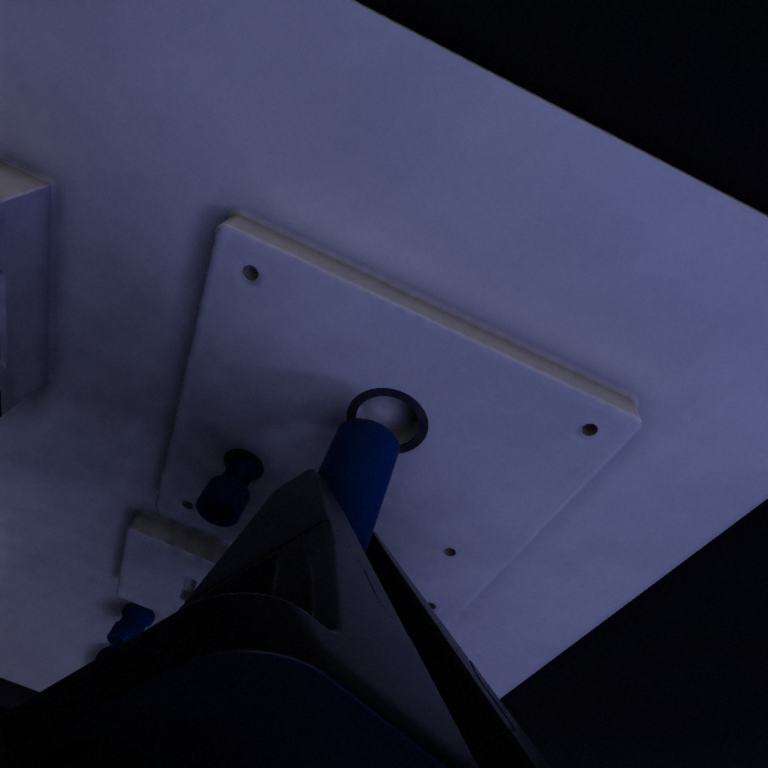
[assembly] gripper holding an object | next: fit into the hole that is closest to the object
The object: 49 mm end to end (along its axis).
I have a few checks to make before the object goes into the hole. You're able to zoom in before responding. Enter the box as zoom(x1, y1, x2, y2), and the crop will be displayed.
zoom(240, 360, 480, 600)
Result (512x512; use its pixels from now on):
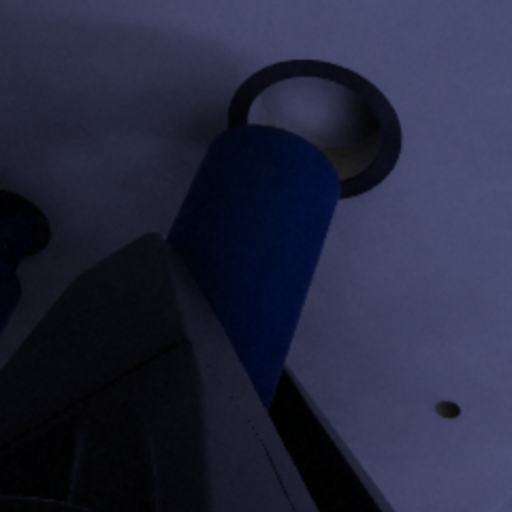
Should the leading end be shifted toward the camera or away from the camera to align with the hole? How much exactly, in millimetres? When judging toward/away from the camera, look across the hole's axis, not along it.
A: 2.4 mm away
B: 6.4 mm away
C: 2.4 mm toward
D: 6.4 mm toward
A
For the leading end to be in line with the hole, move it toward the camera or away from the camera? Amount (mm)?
Away, 2.4 mm
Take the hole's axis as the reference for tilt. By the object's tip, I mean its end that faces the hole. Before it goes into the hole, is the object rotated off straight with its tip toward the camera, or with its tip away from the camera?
It's rotated with its tip toward the camera.
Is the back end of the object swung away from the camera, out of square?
Yes
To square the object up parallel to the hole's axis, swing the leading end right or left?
Left
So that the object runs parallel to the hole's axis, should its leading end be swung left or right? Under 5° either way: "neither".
neither
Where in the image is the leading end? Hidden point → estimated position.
[273, 172]
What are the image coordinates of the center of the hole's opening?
[313, 133]
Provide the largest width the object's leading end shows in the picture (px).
139 px
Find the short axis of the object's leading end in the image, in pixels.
90 px
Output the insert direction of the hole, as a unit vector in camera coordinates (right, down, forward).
[0.17, -0.55, 0.82]
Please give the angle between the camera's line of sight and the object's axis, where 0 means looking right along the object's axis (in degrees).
50°
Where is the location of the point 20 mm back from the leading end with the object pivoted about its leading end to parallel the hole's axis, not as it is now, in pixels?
[234, 299]
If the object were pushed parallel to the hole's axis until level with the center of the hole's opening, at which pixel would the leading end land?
[292, 111]
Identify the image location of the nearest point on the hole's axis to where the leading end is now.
[296, 195]
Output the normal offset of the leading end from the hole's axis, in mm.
4.0 mm
